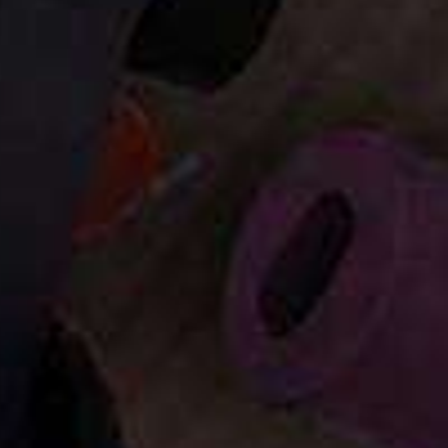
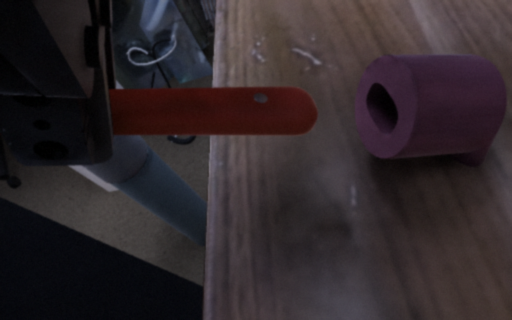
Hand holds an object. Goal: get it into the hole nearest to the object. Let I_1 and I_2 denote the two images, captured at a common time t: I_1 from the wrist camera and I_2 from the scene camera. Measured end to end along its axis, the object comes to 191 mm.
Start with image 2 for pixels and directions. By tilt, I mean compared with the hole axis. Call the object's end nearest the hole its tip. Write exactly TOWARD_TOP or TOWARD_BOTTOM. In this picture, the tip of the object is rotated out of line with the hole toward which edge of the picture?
TOWARD_BOTTOM
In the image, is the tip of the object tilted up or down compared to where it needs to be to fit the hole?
down
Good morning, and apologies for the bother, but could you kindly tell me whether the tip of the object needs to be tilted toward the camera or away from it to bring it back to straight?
Toward
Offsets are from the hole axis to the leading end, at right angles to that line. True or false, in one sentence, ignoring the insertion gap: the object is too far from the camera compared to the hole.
True, it is too far from the camera.
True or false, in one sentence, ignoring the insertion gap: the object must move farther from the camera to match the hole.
False, it must not move farther from the camera.
